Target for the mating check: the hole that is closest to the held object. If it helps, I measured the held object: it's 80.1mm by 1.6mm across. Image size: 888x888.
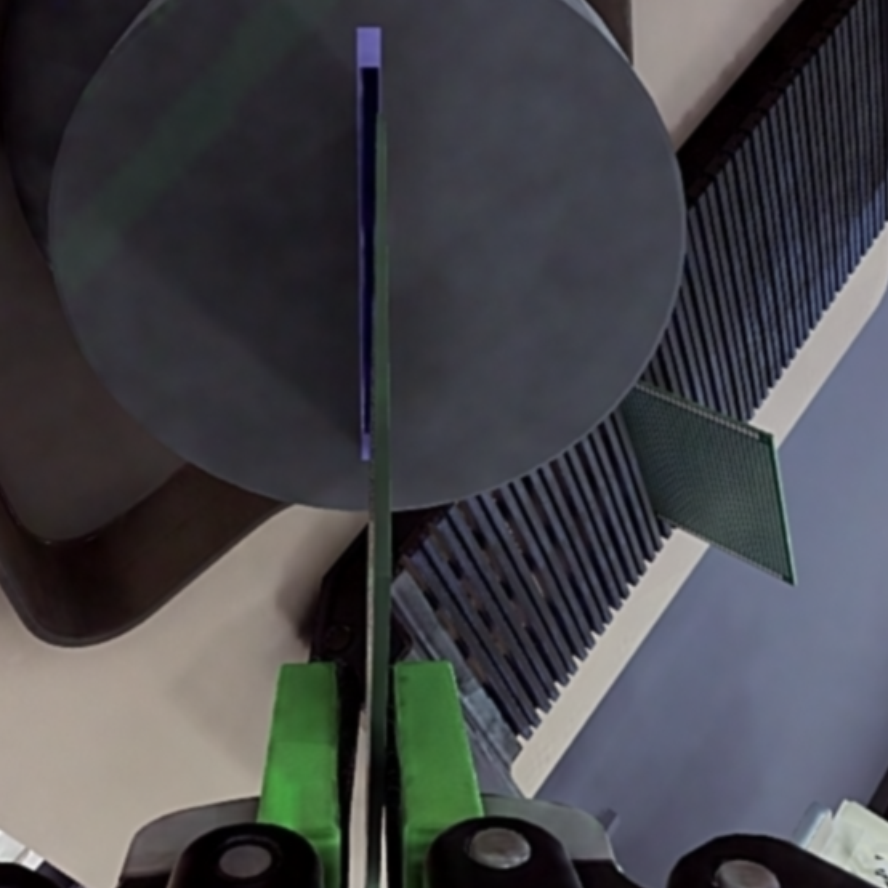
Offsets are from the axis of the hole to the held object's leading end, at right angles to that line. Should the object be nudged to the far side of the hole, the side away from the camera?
No
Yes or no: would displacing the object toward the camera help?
Yes
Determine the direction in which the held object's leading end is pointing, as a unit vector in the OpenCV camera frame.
[-0.03, -0.50, 0.87]
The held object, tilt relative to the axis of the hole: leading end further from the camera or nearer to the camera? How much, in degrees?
Nearer, 1 degree
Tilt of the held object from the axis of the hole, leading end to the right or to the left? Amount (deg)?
0 degrees
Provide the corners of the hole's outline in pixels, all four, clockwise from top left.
(359, 66), (378, 66), (379, 433), (363, 433)
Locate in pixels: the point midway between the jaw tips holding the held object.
(367, 743)
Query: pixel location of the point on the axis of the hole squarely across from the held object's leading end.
(370, 270)
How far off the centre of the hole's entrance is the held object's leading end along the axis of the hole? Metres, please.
0.0016 m
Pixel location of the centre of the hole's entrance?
(370, 266)
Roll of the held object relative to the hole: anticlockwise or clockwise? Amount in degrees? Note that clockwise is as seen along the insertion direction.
Clockwise, 1 degree
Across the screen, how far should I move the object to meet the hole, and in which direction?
1.4 mm to the left
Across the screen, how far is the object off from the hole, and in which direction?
1.4 mm to the right
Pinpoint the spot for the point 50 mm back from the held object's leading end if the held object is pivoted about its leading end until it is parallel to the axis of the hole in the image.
(373, 449)
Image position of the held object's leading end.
(376, 300)
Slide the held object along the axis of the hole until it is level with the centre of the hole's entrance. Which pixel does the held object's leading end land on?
(376, 297)
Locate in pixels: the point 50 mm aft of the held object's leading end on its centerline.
(375, 452)
